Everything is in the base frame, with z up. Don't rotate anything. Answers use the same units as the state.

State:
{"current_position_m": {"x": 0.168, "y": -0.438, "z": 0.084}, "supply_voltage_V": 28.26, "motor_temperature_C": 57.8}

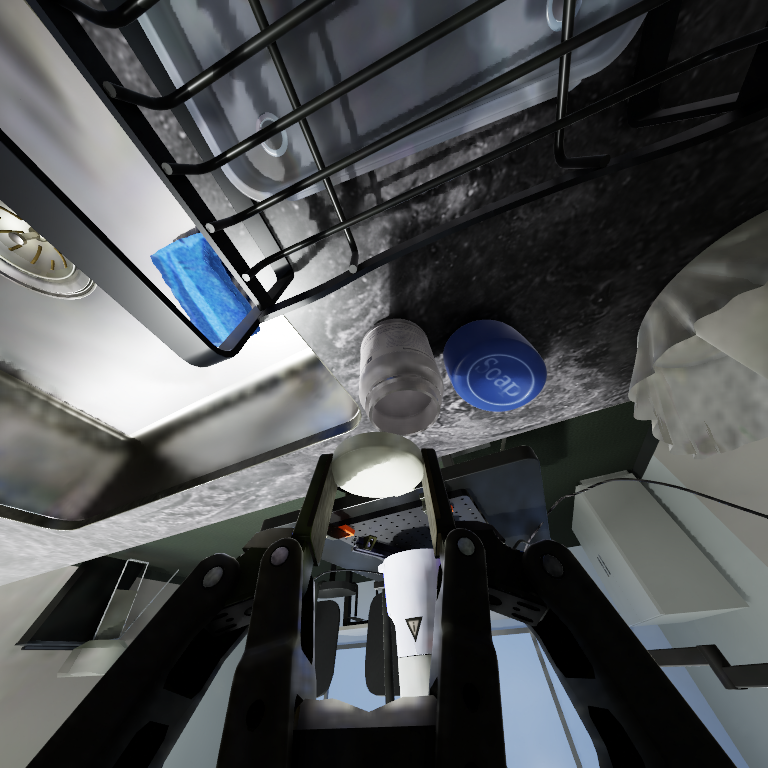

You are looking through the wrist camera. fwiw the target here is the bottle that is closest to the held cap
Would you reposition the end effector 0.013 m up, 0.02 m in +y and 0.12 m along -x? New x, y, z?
{"x": 0.048, "y": -0.418, "z": 0.097}
